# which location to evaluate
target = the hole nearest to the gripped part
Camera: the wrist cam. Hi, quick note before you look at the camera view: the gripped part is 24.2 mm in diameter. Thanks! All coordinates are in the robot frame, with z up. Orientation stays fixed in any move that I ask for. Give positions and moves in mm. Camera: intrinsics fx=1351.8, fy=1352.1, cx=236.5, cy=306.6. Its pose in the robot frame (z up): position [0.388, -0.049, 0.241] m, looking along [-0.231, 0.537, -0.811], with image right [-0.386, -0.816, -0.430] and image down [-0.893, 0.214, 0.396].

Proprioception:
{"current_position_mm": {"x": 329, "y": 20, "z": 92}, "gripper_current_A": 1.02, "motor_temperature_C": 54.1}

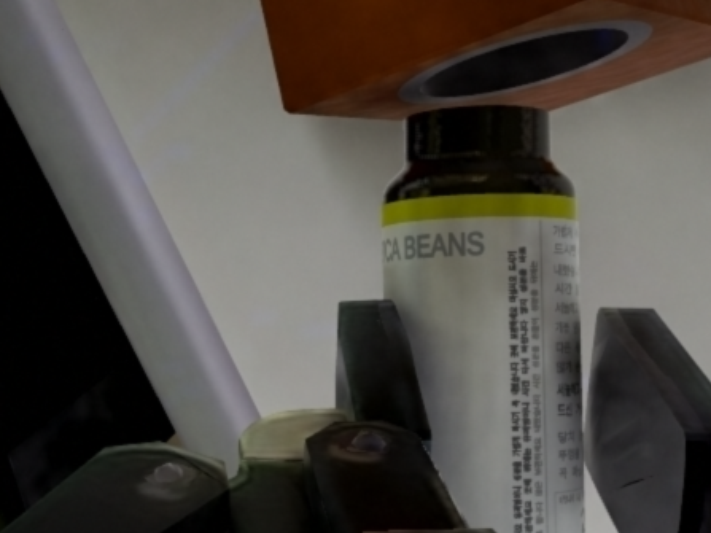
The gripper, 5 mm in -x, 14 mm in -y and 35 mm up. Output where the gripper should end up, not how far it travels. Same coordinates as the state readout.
{"x": 324, "y": 6, "z": 127}

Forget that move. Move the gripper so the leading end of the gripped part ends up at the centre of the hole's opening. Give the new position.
{"x": 333, "y": 14, "z": 87}
